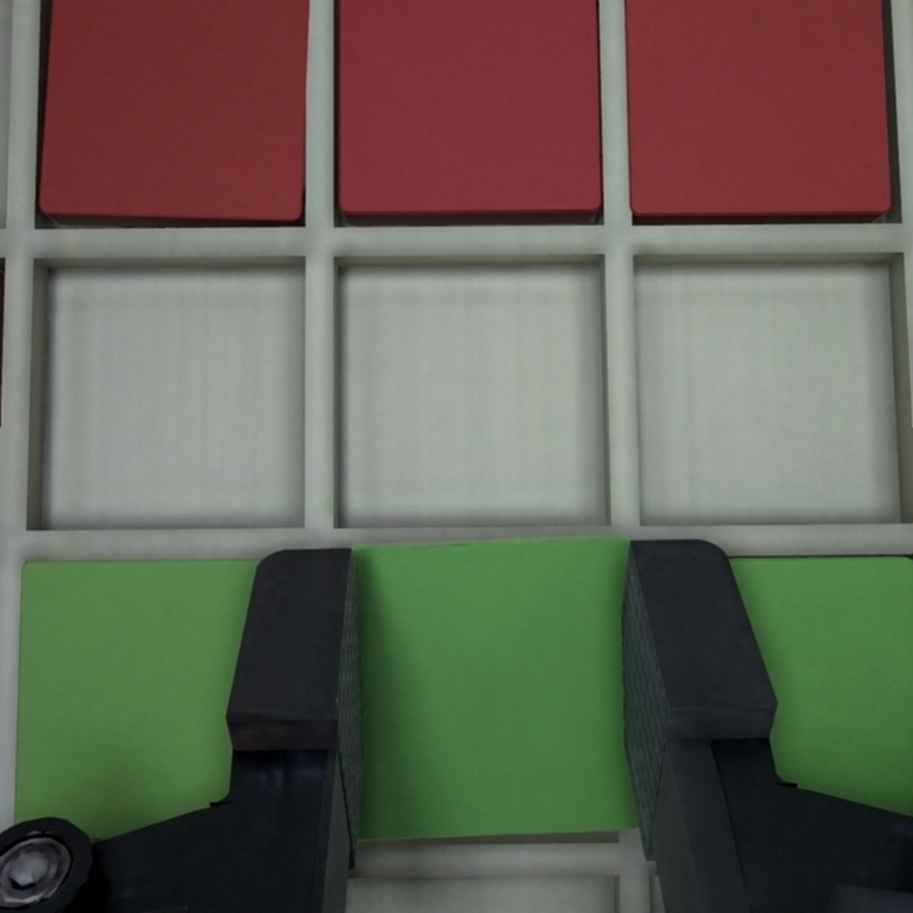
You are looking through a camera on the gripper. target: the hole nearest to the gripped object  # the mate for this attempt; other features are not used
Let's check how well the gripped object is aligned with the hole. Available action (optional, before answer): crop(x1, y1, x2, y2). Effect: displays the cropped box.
crop(220, 353, 780, 913)
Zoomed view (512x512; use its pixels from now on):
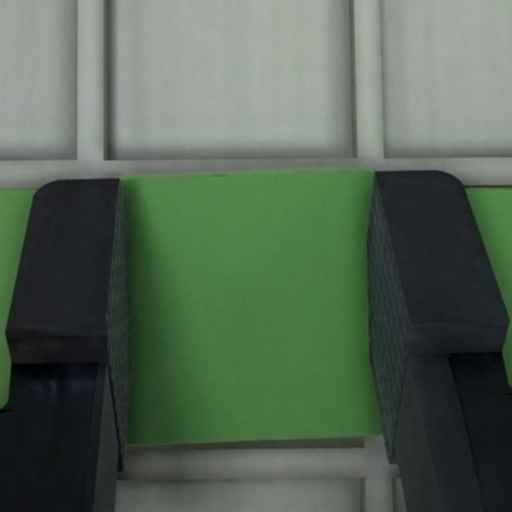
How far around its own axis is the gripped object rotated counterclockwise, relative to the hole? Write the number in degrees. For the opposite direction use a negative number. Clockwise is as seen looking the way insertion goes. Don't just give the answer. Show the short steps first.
Across its leading end, its midline runs from (117, 304) to (375, 294)
Matched to the hole, that would run from (117, 300) to (375, 298)
So it's rolled about 2° counterclockwise
Answer: +2
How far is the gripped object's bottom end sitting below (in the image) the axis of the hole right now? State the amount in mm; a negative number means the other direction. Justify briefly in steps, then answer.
Leading end at (246, 299), hole at (232, 316)
Gap along the axis ≈ 3.1 mm
Pushed straight in, it lands at (245, 295)
Its miss has a component of 21.3 px up in the image
Scale that way ≈ 9.88 px/mm
Offset = 21.3 / 9.88 = 2.2 mm
Answer: -2.2
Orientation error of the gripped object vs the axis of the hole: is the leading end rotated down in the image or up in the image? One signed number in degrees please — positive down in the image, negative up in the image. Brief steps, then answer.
Leading end at (246, 299)
10 mm back along its center line: (251, 324)
If it were straight, that would be at (250, 313)
The difference has a component of 11.4 px down in the image
At about 11.41 px/mm, that's 11.4 / 11.41 = 1.0 mm
Its back end leans asin(1.0 / 10) = 6° that way, so its leading end points up in the image
Answer: -6
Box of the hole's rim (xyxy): [101, 184, 365, 452]
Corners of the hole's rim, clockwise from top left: (102, 187), (359, 184), (365, 449), (101, 452)
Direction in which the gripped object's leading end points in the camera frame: [-0.01, -0.01, 1.00]
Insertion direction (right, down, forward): [0.00, 0.09, 1.00]
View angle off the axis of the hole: 8°
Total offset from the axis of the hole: 2.6 mm
